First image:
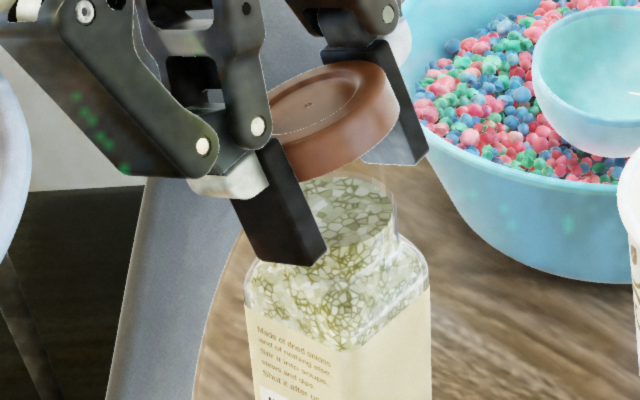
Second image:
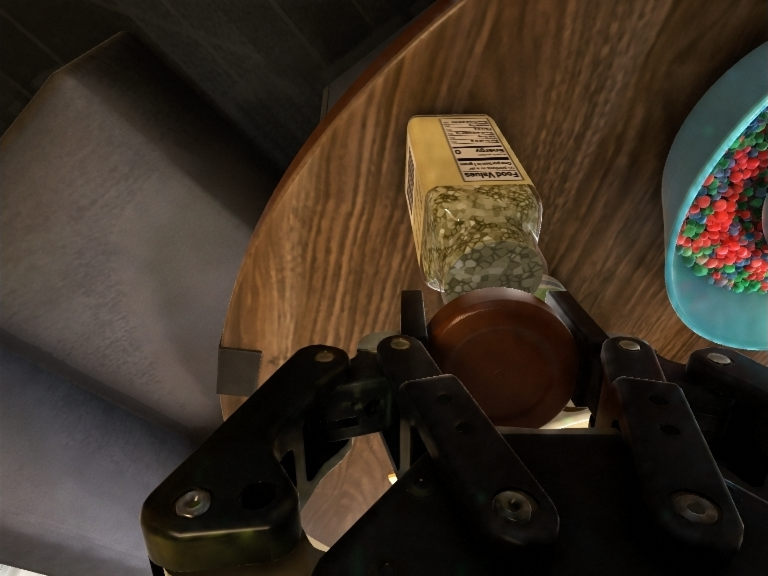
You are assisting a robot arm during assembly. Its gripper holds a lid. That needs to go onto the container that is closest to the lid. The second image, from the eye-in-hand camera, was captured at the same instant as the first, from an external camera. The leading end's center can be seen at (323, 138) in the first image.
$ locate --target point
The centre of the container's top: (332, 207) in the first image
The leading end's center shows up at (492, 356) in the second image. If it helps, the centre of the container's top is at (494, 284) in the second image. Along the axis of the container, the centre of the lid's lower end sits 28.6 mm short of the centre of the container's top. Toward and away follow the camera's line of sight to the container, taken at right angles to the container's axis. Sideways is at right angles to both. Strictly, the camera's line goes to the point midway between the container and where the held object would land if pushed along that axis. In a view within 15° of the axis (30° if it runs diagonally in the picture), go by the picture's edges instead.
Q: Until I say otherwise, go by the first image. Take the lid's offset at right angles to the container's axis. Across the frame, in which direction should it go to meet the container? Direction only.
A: right
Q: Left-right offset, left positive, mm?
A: 1.0 mm
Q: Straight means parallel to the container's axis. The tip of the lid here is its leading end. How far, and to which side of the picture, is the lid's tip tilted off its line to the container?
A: 19.8° to the right
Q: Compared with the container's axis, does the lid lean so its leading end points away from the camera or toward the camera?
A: Toward
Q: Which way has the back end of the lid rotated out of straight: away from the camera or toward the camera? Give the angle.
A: Away from the camera, 8.7°
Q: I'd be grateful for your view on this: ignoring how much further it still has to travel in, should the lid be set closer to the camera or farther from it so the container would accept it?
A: farther
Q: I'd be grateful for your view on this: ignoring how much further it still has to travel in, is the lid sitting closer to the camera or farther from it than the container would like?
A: closer
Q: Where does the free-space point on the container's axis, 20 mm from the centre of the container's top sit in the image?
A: (328, 148)
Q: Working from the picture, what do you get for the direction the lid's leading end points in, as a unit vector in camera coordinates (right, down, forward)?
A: [0.40, 0.81, 0.42]
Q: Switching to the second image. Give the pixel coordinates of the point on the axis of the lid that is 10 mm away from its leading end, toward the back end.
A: (498, 372)
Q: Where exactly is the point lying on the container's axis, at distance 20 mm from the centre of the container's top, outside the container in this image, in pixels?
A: (509, 325)
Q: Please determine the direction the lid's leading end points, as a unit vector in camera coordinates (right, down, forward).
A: [0.04, -0.33, 0.94]
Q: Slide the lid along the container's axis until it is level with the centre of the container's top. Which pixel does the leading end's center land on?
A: (473, 294)
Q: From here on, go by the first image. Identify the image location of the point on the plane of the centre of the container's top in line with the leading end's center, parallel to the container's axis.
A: (329, 224)
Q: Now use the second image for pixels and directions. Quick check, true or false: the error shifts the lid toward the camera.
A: False
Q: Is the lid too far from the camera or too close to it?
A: Too far from the camera, by 1.5 mm.
